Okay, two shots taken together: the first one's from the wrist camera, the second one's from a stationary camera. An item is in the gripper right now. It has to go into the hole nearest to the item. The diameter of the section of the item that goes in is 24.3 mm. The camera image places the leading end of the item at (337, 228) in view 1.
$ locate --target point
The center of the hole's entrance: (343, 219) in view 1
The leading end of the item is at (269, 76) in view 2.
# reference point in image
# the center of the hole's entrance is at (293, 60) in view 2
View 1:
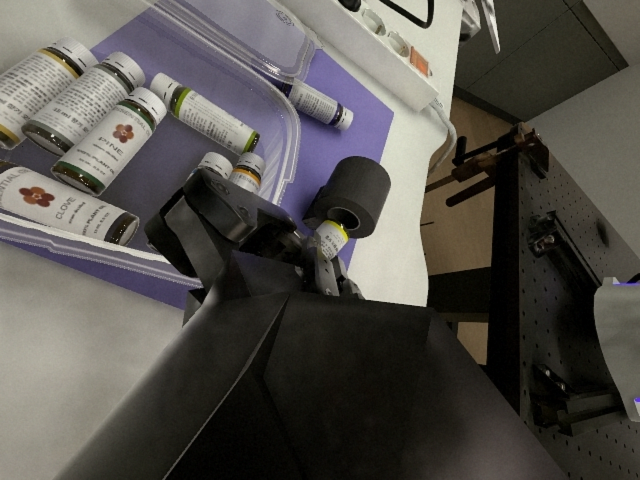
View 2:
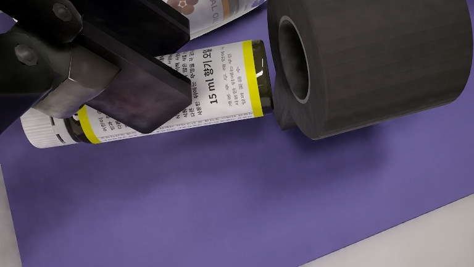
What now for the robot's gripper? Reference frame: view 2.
Swing the item's rear end 4° down in the image and 14° closer to the camera, pivoting on its leading end. Shift the item 3.0 mm up in the image and 2.1 mm closer to the camera. Then slide it straight in.
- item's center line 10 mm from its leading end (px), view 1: (330, 237)
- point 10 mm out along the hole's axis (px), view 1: (338, 228)
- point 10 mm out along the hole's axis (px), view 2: (262, 67)
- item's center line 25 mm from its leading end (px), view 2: (190, 89)
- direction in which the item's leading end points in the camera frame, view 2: [0.98, -0.15, -0.08]
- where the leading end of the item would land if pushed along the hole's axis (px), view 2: (293, 70)
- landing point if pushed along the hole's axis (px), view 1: (341, 221)
